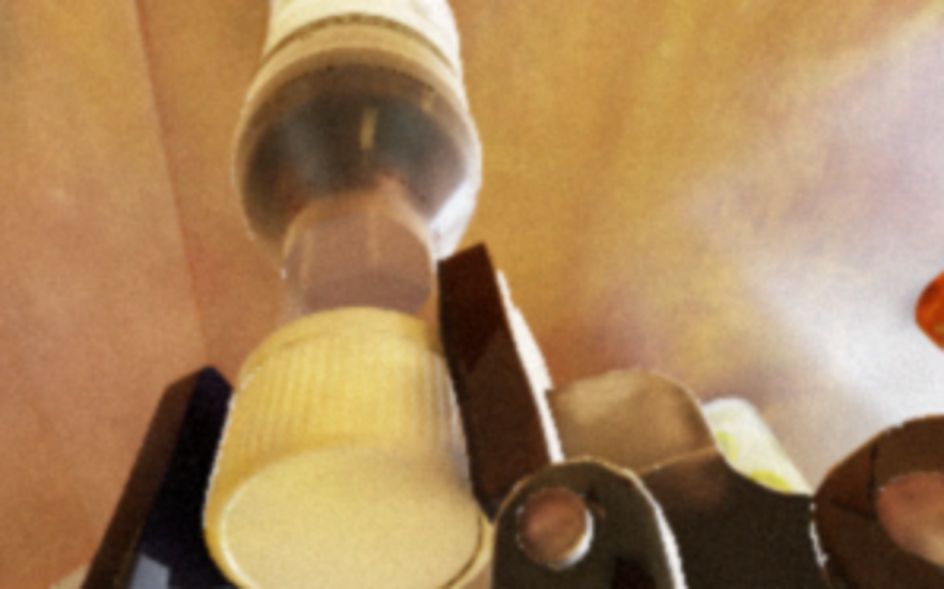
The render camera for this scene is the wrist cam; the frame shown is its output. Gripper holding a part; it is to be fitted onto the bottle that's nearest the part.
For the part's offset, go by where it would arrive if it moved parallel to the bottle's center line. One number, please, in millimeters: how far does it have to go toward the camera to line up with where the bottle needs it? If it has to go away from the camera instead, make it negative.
+1.9 mm

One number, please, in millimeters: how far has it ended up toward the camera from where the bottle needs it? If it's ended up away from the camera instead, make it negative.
-1.9 mm

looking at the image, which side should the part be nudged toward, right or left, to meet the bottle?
right

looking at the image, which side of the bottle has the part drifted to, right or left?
left

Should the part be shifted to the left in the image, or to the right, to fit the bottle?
It should be shifted to the right.
